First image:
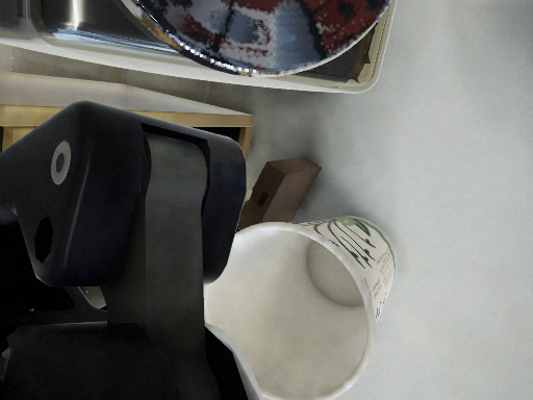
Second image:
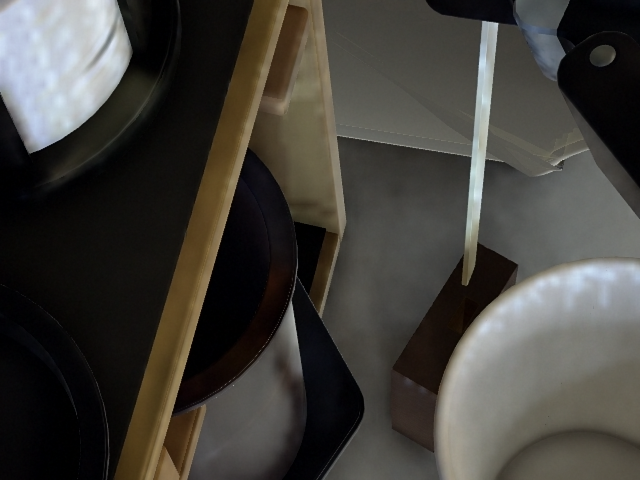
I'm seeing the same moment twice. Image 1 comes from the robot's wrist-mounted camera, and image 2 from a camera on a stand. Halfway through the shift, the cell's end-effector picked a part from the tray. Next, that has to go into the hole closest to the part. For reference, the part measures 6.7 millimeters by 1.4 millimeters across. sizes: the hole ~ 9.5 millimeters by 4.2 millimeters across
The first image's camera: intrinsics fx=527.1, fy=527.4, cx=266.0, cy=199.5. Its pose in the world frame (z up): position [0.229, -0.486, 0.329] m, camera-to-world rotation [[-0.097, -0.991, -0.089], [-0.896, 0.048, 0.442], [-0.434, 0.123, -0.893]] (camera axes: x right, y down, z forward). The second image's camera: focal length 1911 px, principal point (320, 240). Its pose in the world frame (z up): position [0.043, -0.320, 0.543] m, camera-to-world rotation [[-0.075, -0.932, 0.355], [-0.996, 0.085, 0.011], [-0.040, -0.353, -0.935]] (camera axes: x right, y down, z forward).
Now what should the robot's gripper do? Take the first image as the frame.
Turn the part 10.0° clockwise, as seen from its back end. Shift the part 4.8 mm down in the image and 2.1 mm away from the camera. Then guide it straight in.
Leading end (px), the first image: (250, 194)
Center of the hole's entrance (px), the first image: (262, 199)
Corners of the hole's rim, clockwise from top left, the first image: (263, 190), (269, 194), (261, 208), (256, 204)
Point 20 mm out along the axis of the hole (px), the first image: (246, 204)
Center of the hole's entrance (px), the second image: (463, 315)
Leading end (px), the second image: (468, 276)
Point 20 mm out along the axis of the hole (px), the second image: (465, 290)
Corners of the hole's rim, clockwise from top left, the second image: (465, 296), (479, 304), (461, 333), (447, 325)
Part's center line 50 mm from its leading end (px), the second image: (474, 204)
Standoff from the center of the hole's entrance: 16.7 mm
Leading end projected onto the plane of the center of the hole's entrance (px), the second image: (466, 296)
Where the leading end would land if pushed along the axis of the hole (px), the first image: (263, 190)
